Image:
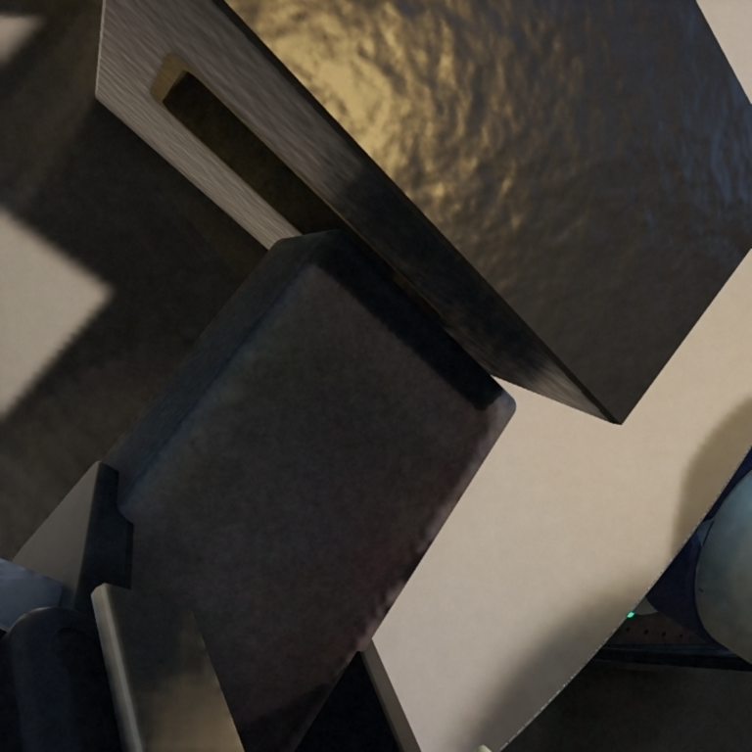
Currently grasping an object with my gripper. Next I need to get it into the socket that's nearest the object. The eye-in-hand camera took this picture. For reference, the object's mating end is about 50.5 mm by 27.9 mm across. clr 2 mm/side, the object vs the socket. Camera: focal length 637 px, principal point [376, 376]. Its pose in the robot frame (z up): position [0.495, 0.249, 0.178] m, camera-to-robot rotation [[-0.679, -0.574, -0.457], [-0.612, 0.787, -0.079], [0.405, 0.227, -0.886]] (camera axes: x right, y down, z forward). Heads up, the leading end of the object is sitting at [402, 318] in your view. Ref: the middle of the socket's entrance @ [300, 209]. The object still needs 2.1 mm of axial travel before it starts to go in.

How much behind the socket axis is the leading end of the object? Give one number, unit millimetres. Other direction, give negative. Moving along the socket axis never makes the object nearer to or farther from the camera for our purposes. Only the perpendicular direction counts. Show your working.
Leading end at [402, 318], socket at [300, 209]
Gap along the axis ≈ 2.1 mm
Pushed straight in, it lands at [409, 309]
Its miss has a component of 8.0 px away from the viewer
Scale that way ≈ 1.1 px/mm
Offset = 8.0 / 1.1 = 7.3 mm
=> 7.3
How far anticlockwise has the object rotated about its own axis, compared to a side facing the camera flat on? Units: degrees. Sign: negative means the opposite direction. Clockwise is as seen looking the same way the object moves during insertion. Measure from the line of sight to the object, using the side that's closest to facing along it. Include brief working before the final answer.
Across its leading end, its midline runs from [308, 228] to [480, 392]
Square to the camera, that would run from [295, 241] to [508, 393]
So it's rolled about 27° clockwise
=> -27
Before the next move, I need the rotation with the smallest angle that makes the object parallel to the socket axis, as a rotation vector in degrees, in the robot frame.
[-7, 0, 1]
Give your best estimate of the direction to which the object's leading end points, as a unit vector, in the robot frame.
[-0.01, -0.99, -0.12]
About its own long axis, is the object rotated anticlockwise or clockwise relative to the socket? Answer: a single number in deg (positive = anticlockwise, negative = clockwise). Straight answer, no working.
0
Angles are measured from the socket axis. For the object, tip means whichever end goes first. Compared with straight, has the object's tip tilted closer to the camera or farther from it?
Farther from the camera.
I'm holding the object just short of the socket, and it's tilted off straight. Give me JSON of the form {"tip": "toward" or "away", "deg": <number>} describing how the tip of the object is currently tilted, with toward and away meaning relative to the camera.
{"tip": "away", "deg": 7}
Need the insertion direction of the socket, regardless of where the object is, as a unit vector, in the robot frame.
[0.00, -1.00, 0.00]
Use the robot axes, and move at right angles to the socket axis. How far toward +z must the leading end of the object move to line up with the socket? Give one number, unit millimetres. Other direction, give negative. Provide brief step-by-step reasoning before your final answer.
Move to the right ≈ -26.3 mm, along [-0.94, 0.00, 0.34]
Move away from the viewer ≈ -7.3 mm, along [-0.34, 0.00, -0.94]
z: -26.3 × 0.34 + -7.3 × -0.94 = -2.1 mm
=> -2.1
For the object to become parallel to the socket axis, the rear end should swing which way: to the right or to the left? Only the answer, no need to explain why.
left
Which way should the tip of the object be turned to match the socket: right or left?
Right
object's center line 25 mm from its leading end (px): [326, 425]
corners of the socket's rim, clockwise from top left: [185, 65], [445, 320], [371, 298], [160, 103]
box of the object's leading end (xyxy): [280, 221, 525, 403]
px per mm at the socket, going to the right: 5.9
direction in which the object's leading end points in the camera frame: [0.57, -0.80, 0.19]
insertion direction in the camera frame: [0.61, -0.79, 0.08]
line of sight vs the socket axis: 78°
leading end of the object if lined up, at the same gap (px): [293, 219]
